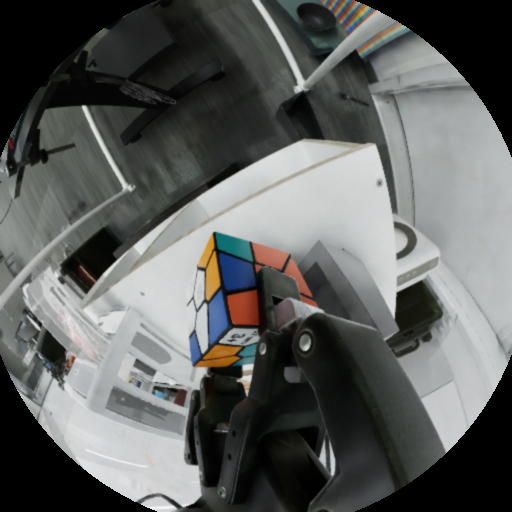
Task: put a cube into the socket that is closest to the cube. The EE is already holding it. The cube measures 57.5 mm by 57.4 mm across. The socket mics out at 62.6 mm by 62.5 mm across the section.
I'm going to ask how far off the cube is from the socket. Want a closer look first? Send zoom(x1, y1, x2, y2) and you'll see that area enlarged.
zoom(170, 180, 450, 460)
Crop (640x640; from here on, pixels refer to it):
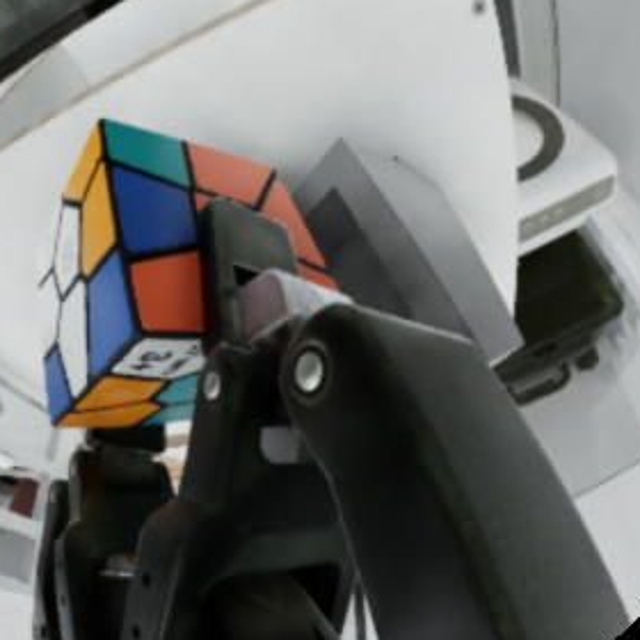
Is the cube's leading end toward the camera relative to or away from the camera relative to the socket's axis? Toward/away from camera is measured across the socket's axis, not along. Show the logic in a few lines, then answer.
Leading end at (253, 296), socket at (313, 315)
Gap along the axis ≈ 24.2 mm
Pushed straight in, it lands at (306, 297)
Its miss has a component of 7.3 px away from the camera
Scale that way ≈ 2.21 px/mm
Offset = 7.3 / 2.21 = 3.3 mm
So: away
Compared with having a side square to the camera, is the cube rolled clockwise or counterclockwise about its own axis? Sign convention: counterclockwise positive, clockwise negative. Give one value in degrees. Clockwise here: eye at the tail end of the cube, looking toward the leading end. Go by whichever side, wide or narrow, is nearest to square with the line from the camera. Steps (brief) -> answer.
Across its leading end, its midline runs from (225, 225) to (286, 381)
Square to the camera, that would run from (257, 204) to (247, 388)
So it's rolled about 34° counterclockwise
So: 34
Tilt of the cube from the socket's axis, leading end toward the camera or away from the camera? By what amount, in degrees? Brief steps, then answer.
If it were straight, the cube would be seen about 49° from end-on
It's seen about 49° from end-on
Its tail end leans 49 - 49 = 0°
So: 0°
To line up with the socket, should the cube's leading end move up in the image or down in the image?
down
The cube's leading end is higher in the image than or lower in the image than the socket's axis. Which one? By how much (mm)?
higher, 6.2 mm
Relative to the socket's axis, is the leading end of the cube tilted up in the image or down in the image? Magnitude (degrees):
0°
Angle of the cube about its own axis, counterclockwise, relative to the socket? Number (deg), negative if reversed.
0
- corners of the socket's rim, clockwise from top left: (334, 185), (430, 347), (287, 433), (234, 290)
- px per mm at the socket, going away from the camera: 2.2
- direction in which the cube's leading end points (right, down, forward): [0.83, 0.21, 0.52]
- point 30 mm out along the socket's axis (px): (245, 316)
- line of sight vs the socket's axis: 41°
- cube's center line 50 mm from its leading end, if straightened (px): (96, 284)
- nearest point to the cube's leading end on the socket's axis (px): (260, 316)
